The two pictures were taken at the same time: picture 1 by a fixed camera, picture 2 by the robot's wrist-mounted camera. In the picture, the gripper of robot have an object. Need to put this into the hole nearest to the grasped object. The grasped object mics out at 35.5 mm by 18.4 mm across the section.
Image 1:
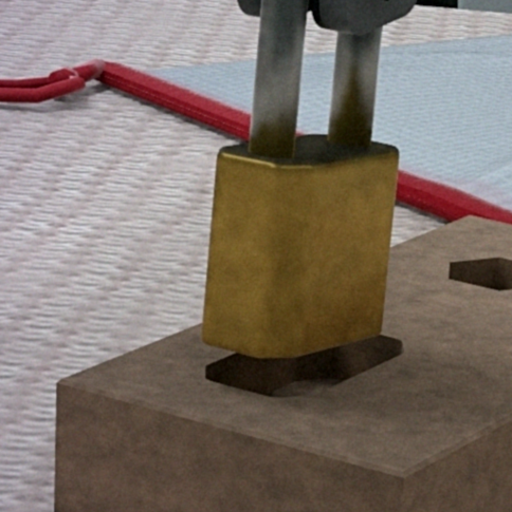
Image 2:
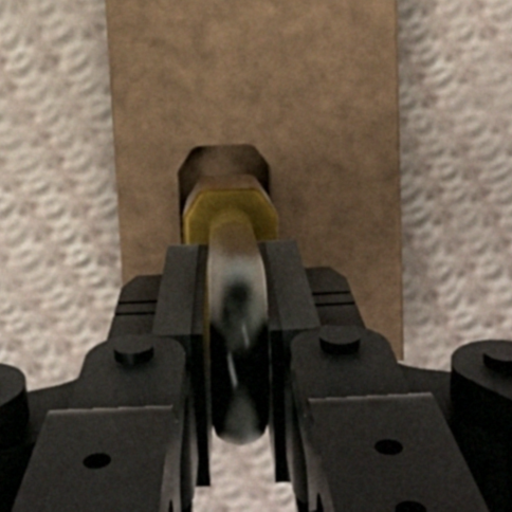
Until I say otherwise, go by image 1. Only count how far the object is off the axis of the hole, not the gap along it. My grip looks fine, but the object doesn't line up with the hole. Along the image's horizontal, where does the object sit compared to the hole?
To the left of it.
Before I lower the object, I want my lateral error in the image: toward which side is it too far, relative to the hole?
The left.
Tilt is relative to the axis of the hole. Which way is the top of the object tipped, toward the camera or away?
away
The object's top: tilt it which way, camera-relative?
Toward the camera.
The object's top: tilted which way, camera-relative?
Away from the camera.
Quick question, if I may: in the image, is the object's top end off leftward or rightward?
It is off 2.7° rightward.
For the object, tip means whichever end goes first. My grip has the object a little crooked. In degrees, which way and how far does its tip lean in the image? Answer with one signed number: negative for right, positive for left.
2.7°
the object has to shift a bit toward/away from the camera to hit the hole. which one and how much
away, 4.0 mm
